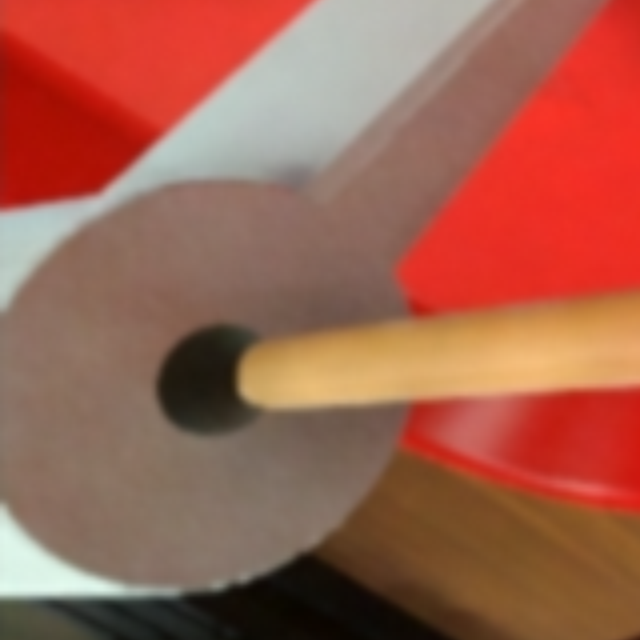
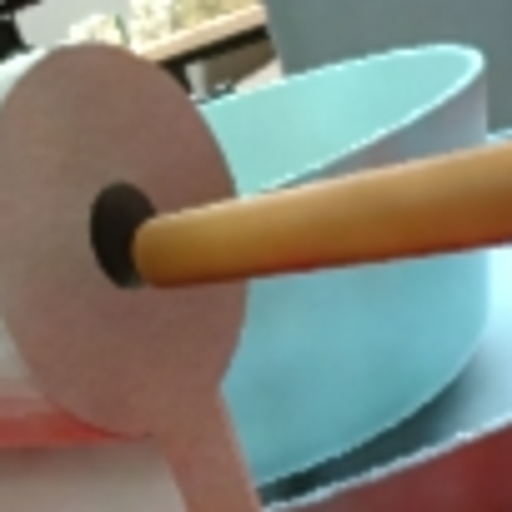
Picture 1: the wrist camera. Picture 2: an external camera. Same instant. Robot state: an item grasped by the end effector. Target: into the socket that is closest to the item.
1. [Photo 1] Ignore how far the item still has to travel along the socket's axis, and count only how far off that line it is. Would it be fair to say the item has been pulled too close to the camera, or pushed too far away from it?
pushed
